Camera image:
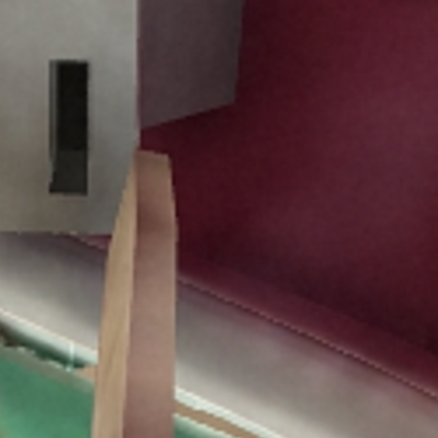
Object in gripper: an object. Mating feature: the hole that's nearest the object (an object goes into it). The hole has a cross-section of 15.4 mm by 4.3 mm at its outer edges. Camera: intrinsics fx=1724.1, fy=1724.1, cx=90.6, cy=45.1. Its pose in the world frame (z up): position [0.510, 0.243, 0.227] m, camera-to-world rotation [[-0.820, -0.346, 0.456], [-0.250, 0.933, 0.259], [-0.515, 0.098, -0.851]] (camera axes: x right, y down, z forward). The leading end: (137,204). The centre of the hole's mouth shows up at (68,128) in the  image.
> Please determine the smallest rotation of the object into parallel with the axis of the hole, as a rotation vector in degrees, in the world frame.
[1, 0, 0]
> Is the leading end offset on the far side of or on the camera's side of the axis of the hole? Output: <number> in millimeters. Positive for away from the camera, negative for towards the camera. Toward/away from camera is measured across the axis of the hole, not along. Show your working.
Leading end at (137,204), hole at (68,128)
Gap along the axis ≈ 6.7 mm
Pushed straight in, it lands at (138,183)
Its miss has a component of 48.3 px away from the camera
Scale that way ≈ 8.64 px/mm
Offset = 48.3 / 8.64 = 5.6 mm
=> 5.6
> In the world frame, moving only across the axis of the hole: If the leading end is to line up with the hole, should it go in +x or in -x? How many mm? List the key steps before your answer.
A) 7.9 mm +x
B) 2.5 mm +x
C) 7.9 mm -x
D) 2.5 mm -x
Move right ≈ -8.3 mm, along [-0.86, -0.16, -0.49]
Move away from the camera ≈ -5.6 mm, along [-0.14, 0.99, -0.08]
x: -8.3 × -0.86 + -5.6 × -0.14 = 7.9 mm
=> A
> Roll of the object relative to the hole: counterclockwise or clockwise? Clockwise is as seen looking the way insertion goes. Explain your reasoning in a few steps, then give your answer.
Across its leading end, its midline runs from (121,200) to (154,208)
Matched to the hole, that would run from (120,204) to (155,205)
So it's rolled about 13° clockwise
=> clockwise
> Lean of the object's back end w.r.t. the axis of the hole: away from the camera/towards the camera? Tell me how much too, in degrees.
away, 1°
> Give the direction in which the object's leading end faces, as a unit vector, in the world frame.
[0.50, -0.01, -0.87]
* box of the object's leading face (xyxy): [107, 146, 168, 262]
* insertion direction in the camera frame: [0.04, -0.26, 0.97]
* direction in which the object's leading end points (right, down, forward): [0.04, -0.27, 0.96]
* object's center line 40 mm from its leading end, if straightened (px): (131,369)
